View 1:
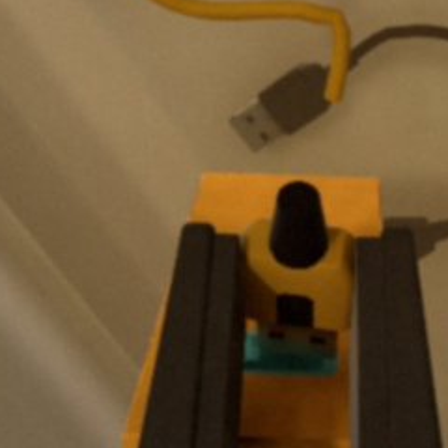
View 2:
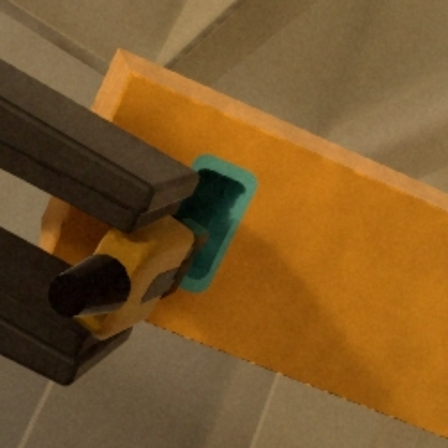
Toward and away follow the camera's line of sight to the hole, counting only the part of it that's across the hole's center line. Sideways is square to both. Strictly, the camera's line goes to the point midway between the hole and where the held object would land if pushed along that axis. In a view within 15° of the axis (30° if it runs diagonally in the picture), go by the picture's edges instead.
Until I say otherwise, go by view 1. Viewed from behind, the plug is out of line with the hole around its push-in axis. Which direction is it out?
Clockwise
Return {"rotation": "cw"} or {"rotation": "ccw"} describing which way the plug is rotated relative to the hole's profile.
{"rotation": "cw"}
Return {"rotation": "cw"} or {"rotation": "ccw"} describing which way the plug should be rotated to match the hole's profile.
{"rotation": "ccw"}
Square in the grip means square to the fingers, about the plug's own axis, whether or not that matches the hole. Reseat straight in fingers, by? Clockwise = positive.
-7°
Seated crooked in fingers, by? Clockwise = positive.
+7°
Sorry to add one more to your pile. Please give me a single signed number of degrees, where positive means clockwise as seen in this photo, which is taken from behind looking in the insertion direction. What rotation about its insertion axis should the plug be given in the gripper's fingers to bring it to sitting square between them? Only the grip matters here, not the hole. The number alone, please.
-7
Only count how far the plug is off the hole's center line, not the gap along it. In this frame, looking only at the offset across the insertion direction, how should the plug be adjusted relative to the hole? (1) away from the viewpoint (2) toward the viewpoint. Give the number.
1
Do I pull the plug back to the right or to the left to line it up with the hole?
left
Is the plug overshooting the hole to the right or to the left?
right
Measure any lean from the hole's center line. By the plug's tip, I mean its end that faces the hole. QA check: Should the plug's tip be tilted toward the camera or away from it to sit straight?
The tip should be tilted 30° toward the camera.
